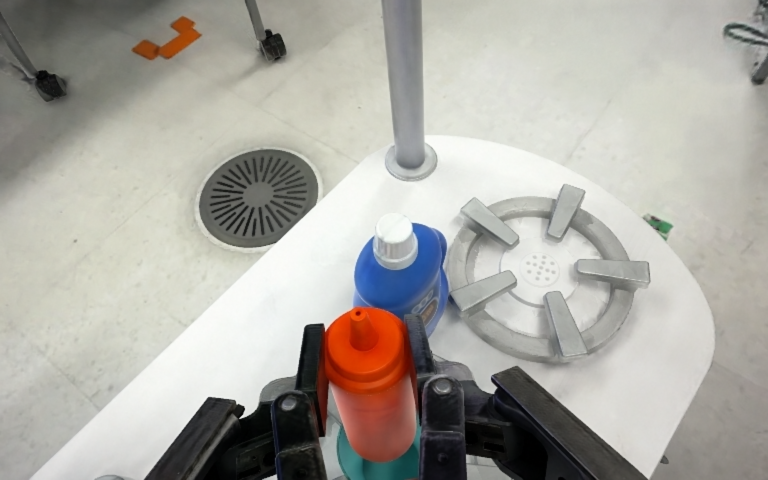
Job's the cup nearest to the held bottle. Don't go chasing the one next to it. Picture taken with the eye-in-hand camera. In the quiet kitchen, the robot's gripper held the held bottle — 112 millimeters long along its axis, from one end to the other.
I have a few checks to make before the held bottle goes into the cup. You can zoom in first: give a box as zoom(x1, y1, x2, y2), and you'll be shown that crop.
zoom(260, 270, 470, 480)
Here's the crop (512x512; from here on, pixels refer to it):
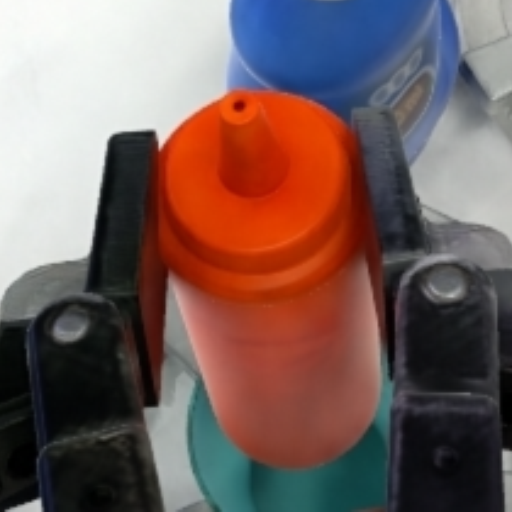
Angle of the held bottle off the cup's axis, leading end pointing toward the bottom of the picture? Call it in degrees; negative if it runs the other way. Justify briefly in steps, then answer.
Leading end at (296, 382)
50 mm back along its center line: (276, 283)
If it were straight, that would be at (275, 319)
The difference has a component of 36.6 px toward the top of the picture
At about 5.81 px/mm, that's 36.6 / 5.81 = 6.3 mm
Its back end leans asin(6.3 / 50) = 7° that way, so its leading end points toward the bottom of the picture
So: 7
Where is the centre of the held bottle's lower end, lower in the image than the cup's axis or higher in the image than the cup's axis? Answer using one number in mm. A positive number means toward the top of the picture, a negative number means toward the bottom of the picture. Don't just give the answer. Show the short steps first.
Leading end at (296, 382), cup at (305, 423)
Gap along the axis ≈ 2.8 mm
Pushed straight in, it lands at (296, 385)
Its miss has a component of 38.1 px toward the top of the picture
Scale that way ≈ 5.1 px/mm
Offset = 38.1 / 5.1 = 7.5 mm
So: 7.5
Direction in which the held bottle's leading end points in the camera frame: [0.06, 0.62, 0.78]
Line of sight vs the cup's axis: 11°
